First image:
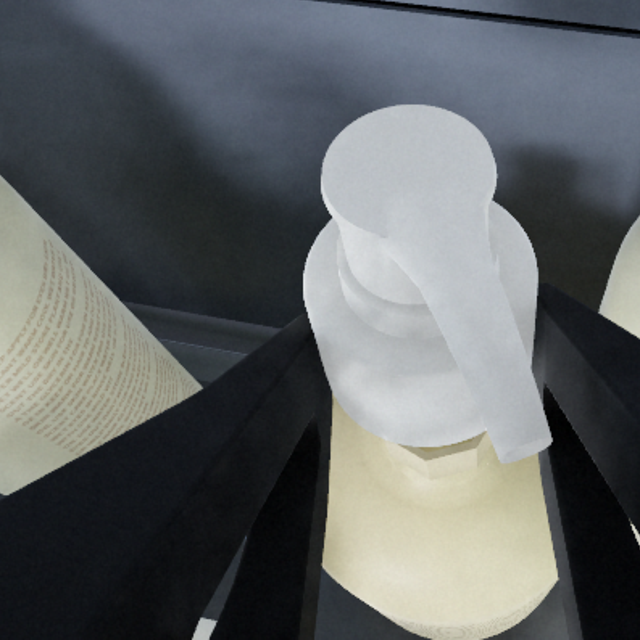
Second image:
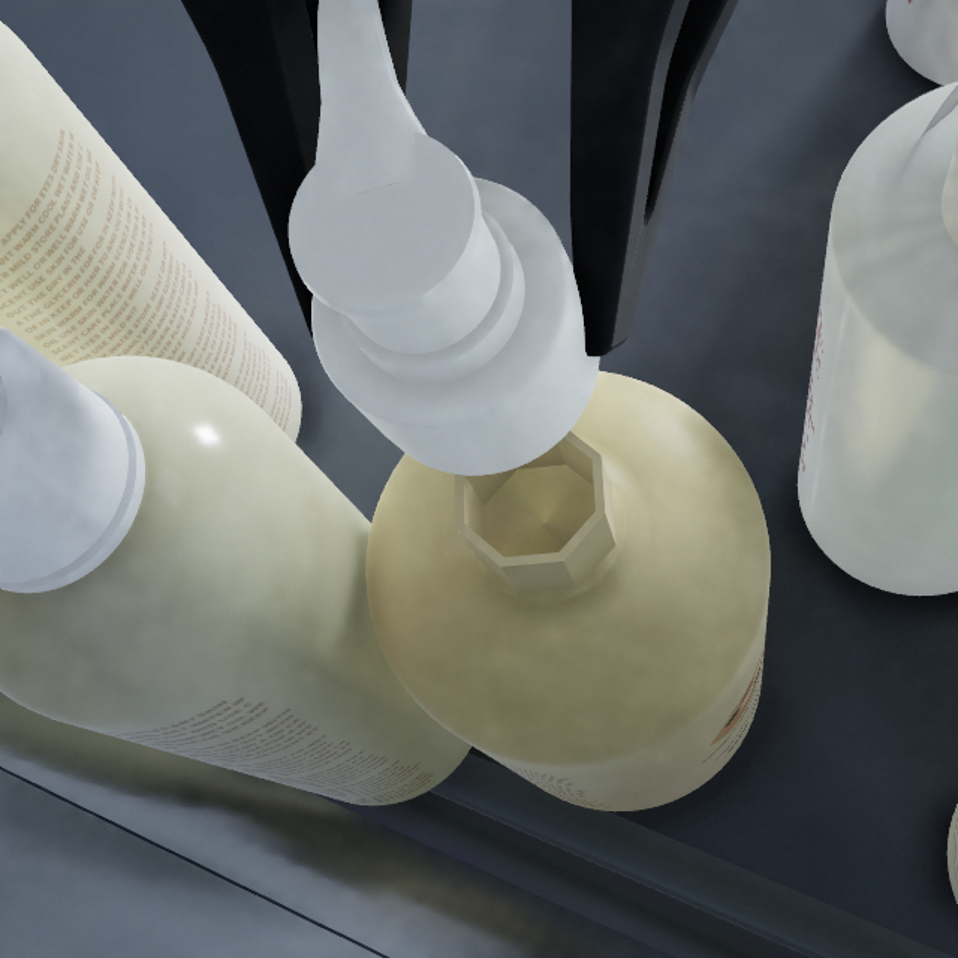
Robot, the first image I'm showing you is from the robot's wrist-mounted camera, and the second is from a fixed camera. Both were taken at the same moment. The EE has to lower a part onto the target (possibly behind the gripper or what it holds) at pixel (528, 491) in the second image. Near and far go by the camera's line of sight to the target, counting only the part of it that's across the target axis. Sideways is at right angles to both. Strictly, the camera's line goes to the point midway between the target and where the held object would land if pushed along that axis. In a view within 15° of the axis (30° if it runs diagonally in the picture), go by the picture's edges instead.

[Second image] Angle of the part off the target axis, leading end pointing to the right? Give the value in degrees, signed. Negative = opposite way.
4
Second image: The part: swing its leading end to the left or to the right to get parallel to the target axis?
left
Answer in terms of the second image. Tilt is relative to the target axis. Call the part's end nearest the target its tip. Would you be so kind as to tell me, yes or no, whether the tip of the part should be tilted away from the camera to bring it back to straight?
No
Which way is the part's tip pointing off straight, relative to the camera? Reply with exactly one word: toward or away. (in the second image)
away
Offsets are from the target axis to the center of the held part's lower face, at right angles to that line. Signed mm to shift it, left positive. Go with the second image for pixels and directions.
1.9 mm
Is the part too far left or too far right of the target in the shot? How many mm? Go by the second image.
Right, 1.9 mm
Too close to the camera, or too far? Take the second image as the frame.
Too far.
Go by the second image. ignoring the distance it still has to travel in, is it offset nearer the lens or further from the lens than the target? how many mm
further from the lens, 4.3 mm
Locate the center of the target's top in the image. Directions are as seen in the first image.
(435, 395)
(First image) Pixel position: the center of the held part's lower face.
(428, 347)
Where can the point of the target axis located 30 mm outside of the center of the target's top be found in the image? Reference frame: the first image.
(425, 334)
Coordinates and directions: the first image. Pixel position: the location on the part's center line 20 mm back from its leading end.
(419, 271)
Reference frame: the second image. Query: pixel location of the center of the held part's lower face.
(479, 358)
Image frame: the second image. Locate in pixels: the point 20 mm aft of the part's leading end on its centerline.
(436, 298)
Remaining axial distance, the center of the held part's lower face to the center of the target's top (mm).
36.5 mm
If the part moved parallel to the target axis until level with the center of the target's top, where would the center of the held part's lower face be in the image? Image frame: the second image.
(528, 462)
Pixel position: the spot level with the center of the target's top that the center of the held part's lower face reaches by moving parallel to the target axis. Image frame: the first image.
(440, 419)
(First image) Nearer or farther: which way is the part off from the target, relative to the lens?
Nearer
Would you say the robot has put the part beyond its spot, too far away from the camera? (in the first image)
No
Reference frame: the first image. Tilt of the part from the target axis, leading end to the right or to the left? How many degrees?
1° left
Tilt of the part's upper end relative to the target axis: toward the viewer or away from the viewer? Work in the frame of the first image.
away
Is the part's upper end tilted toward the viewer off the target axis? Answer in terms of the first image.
no
